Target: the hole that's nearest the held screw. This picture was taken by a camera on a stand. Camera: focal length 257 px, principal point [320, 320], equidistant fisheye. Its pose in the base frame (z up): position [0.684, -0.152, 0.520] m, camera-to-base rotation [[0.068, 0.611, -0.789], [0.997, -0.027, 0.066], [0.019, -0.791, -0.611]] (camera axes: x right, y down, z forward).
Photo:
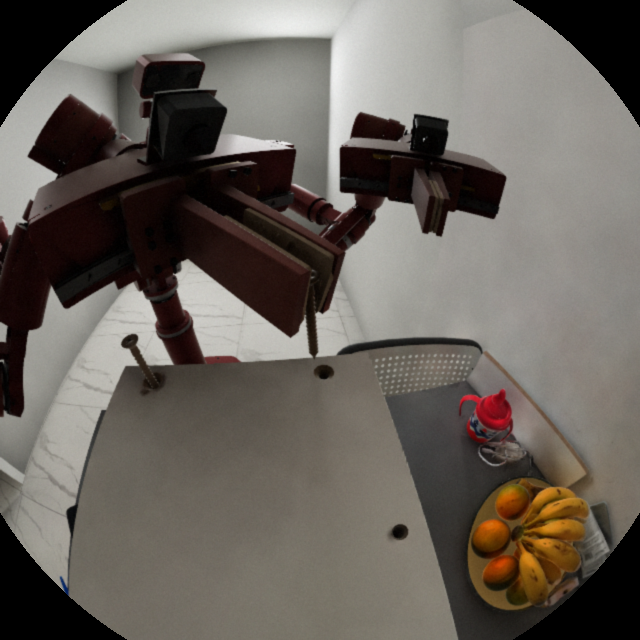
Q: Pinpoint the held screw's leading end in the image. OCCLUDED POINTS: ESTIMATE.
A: [314, 359]

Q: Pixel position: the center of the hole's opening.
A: [323, 372]

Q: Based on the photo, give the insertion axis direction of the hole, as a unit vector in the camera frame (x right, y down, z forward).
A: [-0.02, 0.79, 0.61]

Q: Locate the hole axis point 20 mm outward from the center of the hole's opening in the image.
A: [325, 331]

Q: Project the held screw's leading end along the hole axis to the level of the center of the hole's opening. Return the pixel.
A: [314, 364]

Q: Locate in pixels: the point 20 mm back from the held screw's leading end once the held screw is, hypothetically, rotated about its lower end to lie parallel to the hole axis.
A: [314, 317]

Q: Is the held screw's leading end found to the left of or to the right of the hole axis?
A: Left

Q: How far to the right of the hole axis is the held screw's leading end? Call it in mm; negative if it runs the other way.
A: -3.7

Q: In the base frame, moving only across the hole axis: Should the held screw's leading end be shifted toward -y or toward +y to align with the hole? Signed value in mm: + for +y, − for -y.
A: 3.3

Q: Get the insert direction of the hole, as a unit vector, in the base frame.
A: [0.00, 0.00, -1.00]

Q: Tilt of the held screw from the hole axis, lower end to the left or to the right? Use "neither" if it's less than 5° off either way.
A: neither

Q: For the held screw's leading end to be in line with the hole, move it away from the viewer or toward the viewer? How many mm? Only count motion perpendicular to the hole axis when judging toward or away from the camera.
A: 3.7 mm toward

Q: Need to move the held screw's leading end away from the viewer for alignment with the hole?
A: No

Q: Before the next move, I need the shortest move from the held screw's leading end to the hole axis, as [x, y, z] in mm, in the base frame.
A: [4.0, 3.3, 0.0]

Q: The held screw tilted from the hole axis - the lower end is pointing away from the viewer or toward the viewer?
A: Away

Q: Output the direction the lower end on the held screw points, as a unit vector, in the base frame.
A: [-0.06, 0.06, -1.00]

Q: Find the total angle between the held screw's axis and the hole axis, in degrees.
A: 5
